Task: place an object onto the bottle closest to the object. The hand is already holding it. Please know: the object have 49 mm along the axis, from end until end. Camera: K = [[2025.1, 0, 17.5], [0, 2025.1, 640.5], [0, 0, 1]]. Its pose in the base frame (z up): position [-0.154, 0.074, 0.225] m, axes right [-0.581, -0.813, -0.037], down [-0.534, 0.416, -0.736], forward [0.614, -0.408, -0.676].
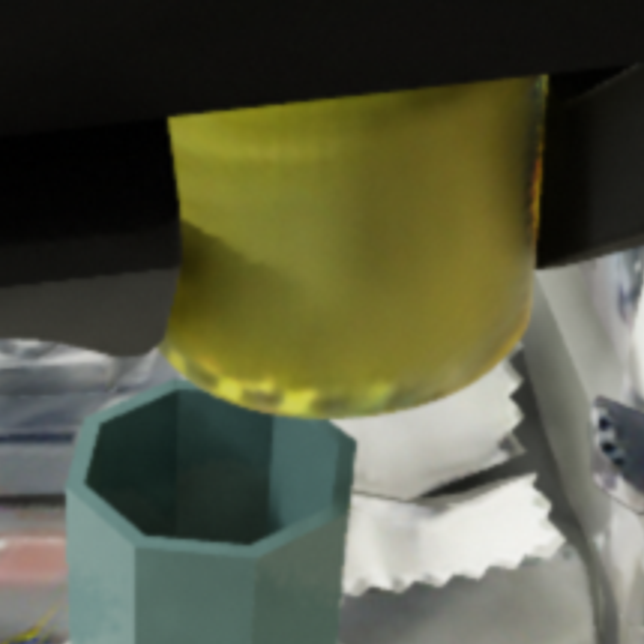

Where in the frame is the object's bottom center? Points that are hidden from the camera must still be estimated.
[333, 312]
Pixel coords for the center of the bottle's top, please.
[213, 463]
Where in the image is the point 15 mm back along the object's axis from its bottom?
[332, 128]
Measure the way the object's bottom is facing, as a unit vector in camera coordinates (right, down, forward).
[0.11, 0.74, 0.66]
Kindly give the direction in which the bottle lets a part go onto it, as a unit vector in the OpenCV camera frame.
[0.04, 0.74, 0.68]
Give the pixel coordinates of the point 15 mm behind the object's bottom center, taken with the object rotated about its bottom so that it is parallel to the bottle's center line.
[348, 129]
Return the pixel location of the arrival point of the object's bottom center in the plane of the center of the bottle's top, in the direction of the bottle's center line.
[321, 460]
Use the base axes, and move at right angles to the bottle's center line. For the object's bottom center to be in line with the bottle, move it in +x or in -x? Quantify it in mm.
+x, 5.1 mm
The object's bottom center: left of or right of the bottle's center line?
right
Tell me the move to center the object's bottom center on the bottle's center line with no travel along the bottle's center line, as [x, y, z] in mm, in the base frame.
[5.1, 6.9, 0.0]
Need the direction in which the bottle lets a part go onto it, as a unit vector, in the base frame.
[0.00, 0.00, -1.00]
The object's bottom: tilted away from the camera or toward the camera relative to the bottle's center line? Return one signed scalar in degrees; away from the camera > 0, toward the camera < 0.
0
